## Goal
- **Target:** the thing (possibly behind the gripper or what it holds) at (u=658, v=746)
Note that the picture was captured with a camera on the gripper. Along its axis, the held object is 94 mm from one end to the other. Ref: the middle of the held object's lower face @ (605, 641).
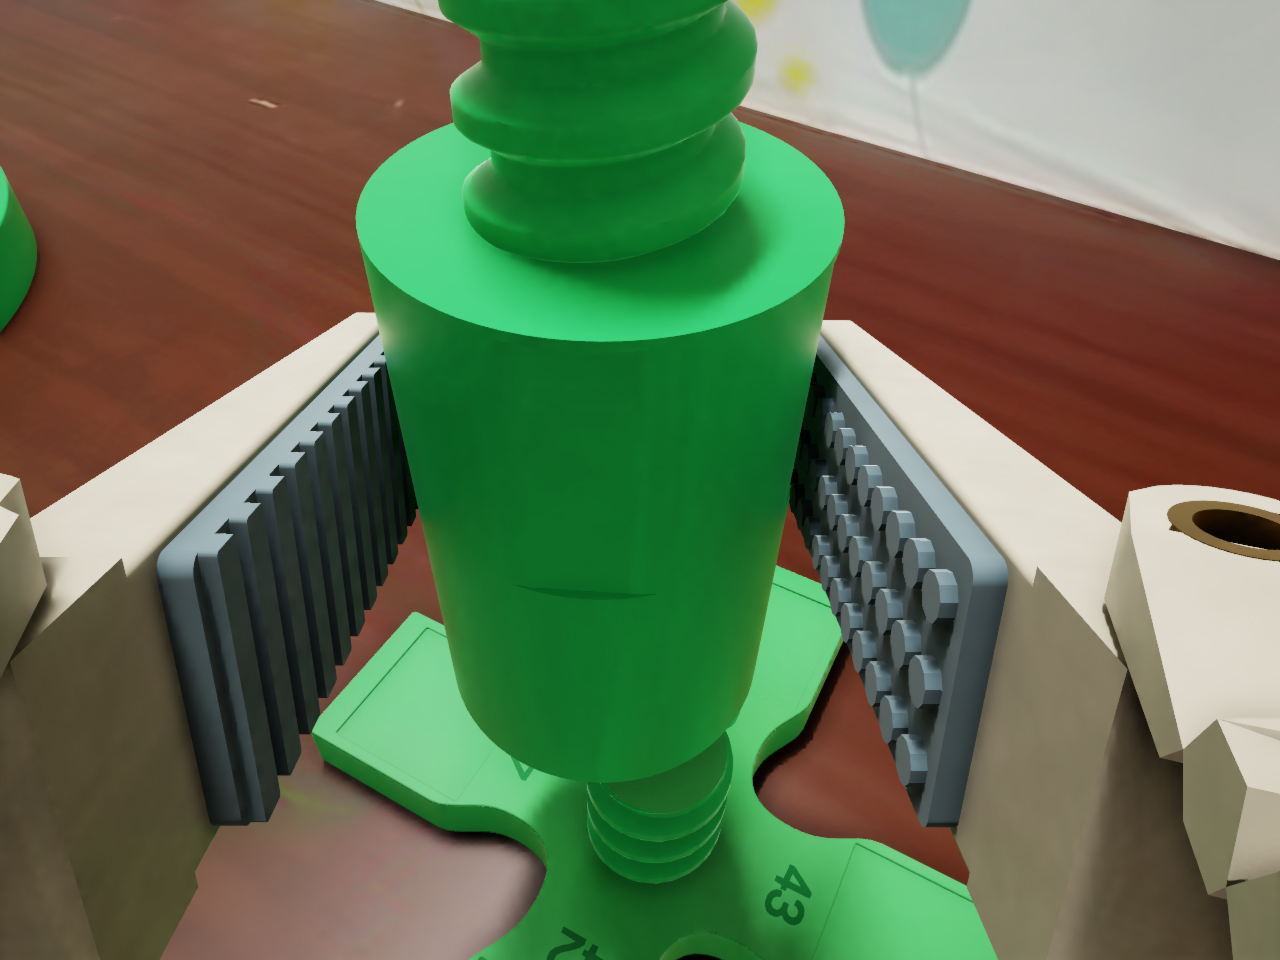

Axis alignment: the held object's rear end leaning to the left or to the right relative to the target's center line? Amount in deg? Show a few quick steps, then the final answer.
Bottom at (605, 641)
50 mm back along its center line: (603, 353)
If it were straight, that would be at (606, 354)
The difference has a component of 2.9 px to the left
At about 9.91 px/mm, that's 2.9 / 9.91 = 0.3 mm
Its rear end leans asin(0.3 / 50) = 0° that way
Answer: 0 degrees
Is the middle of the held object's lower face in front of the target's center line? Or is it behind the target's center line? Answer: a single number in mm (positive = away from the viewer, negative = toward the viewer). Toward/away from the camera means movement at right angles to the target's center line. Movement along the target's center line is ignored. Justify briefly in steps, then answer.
Bottom at (605, 641), target at (658, 746)
Gap along the axis ≈ 24.5 mm
Pushed straight on, it lands at (605, 730)
Its miss has a component of 13.9 px away from the viewer
Scale that way ≈ 5.75 px/mm
Offset = 13.9 / 5.75 = 2.4 mm
Answer: 2.4
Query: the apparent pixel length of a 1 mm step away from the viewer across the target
5.8
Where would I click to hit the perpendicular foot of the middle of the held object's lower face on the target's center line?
(666, 658)
